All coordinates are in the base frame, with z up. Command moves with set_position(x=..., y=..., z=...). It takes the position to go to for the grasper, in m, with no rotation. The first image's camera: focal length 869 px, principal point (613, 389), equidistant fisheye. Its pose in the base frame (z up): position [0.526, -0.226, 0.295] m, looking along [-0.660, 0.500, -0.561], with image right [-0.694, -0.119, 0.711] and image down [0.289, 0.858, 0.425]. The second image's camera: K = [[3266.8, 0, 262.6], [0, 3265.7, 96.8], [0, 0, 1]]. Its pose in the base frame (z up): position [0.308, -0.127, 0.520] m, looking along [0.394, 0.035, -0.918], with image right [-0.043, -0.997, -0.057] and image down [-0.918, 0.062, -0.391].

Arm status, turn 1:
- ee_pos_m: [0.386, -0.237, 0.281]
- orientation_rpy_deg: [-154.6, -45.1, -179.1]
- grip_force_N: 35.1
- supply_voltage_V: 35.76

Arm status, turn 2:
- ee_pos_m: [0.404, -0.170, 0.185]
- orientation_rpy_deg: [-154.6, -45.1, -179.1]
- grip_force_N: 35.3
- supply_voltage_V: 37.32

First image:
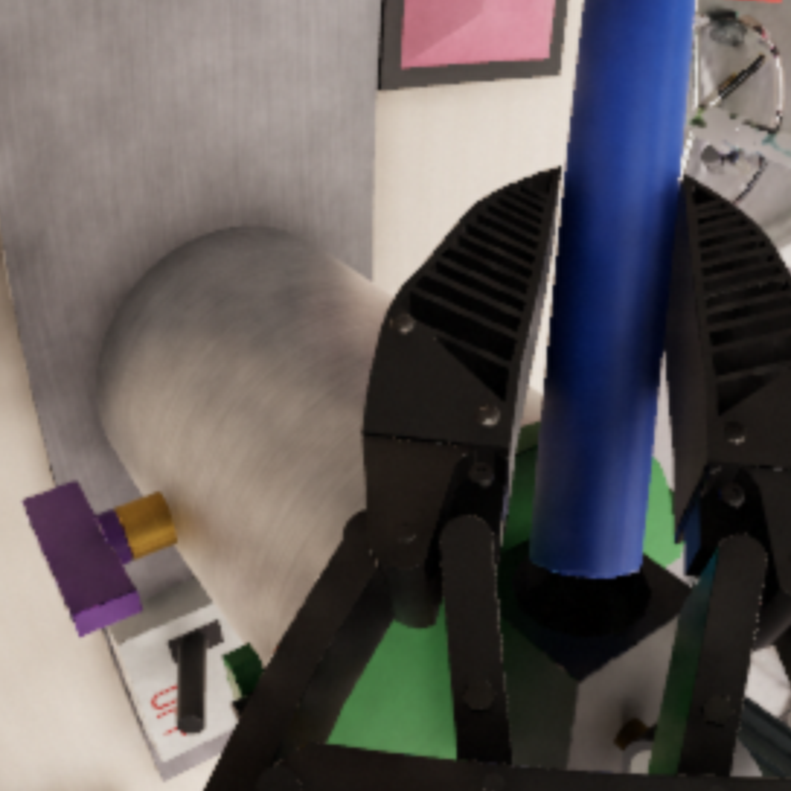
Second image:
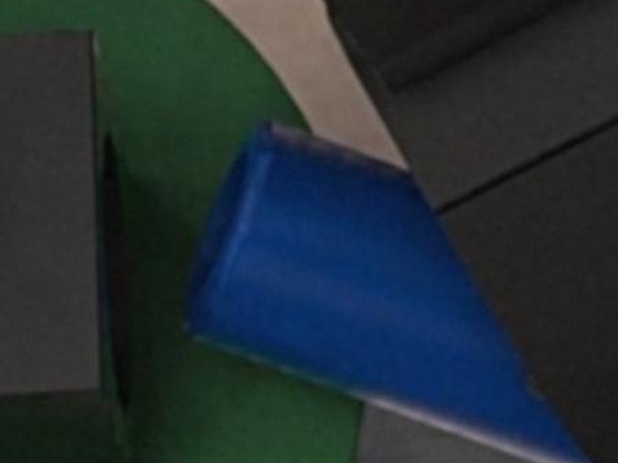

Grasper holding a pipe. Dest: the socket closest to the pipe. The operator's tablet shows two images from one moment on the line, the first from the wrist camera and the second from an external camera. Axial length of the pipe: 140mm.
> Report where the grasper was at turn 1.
[0.386, -0.237, 0.281]
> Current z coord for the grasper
0.185 m
